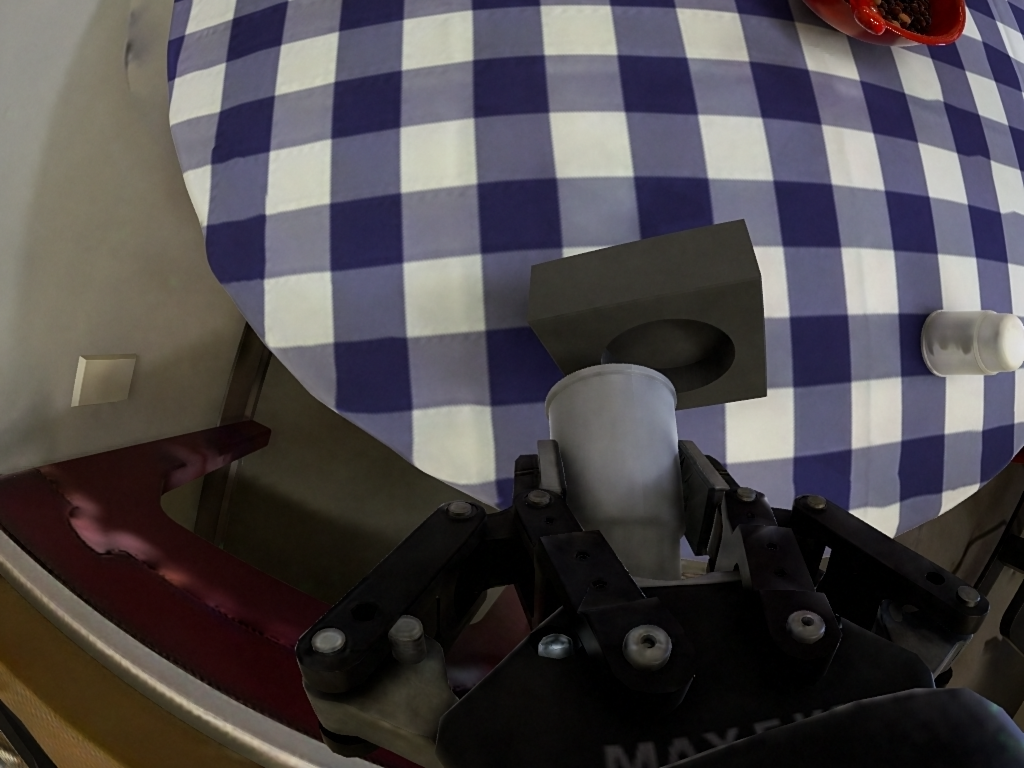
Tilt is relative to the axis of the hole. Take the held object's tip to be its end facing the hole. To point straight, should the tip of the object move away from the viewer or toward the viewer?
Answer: toward
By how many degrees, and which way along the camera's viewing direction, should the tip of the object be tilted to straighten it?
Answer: 4° toward the camera
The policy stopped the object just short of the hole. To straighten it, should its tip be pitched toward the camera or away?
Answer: Its tip should be pitched toward the camera.
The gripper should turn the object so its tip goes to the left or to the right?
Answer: So the tip goes to the right.
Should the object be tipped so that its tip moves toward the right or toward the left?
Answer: Its tip should move toward the right.
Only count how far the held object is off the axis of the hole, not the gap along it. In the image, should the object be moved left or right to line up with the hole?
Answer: Right
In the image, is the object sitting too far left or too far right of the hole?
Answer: Left
